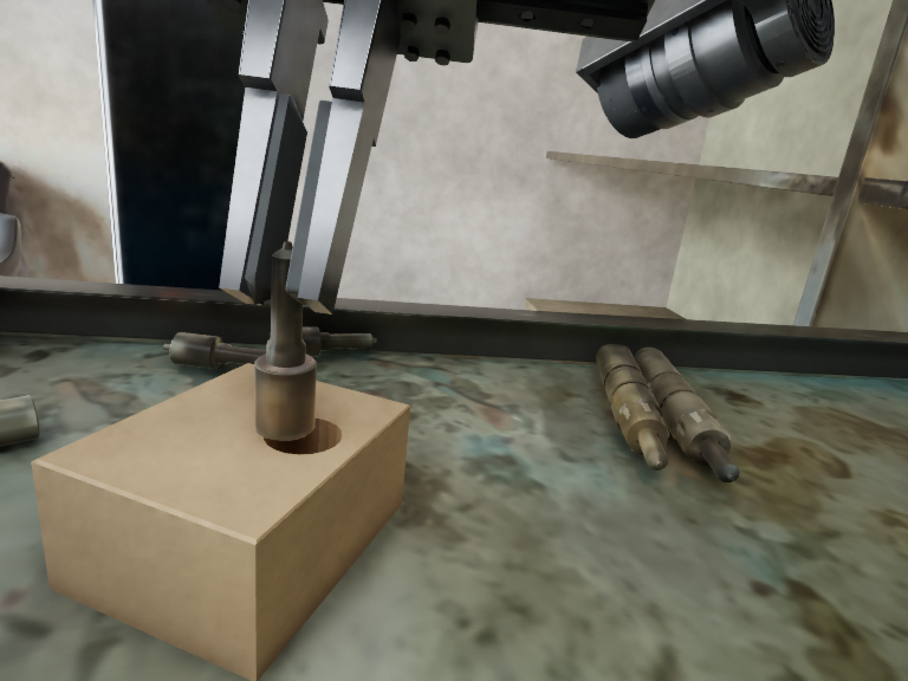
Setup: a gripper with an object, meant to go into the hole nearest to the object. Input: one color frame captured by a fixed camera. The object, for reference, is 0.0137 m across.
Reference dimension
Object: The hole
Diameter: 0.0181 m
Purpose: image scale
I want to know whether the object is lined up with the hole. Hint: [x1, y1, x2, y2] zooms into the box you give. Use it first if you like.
[170, 250, 490, 570]
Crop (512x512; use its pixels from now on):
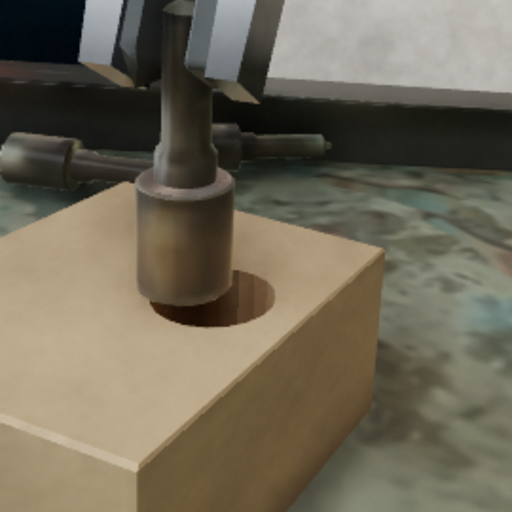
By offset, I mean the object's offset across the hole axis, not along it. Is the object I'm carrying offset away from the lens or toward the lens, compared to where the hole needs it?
It's offset away from the lens.
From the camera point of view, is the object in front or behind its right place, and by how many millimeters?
Behind, 3 mm
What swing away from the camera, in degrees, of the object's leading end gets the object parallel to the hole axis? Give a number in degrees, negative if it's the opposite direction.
-1
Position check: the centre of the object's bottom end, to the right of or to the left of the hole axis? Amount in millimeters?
4 mm left
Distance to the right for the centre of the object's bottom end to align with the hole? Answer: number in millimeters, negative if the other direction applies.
4
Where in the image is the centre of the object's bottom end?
(184, 284)
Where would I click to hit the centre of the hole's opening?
(213, 296)
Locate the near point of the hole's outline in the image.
(214, 327)
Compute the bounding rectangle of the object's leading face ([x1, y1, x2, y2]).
[136, 263, 231, 307]
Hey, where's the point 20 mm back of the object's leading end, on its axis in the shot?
(186, 161)
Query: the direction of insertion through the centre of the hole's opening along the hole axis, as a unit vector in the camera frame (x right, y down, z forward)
[-0.11, 0.94, 0.32]
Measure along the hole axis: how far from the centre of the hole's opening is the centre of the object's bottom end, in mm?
0 mm
